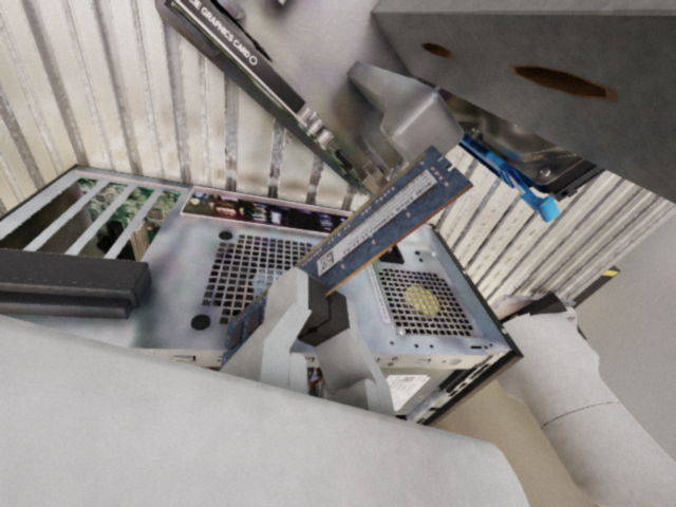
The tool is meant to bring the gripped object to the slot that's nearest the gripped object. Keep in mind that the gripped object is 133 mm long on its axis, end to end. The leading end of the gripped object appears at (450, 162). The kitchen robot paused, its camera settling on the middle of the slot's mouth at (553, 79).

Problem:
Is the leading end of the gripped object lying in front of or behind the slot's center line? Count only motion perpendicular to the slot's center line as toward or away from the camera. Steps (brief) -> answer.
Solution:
Leading end at (450, 162), slot at (553, 79)
Gap along the axis ≈ 31.7 mm
Pushed straight in, it lands at (548, 81)
Its miss has a component of 4.6 px away from the viewer
Scale that way ≈ 1.9 px/mm
Offset = 4.6 / 1.9 = 2.4 mm
Final answer: behind
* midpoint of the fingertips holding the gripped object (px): (312, 288)
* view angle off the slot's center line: 68°
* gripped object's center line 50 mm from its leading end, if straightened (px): (341, 253)
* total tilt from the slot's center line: 1°
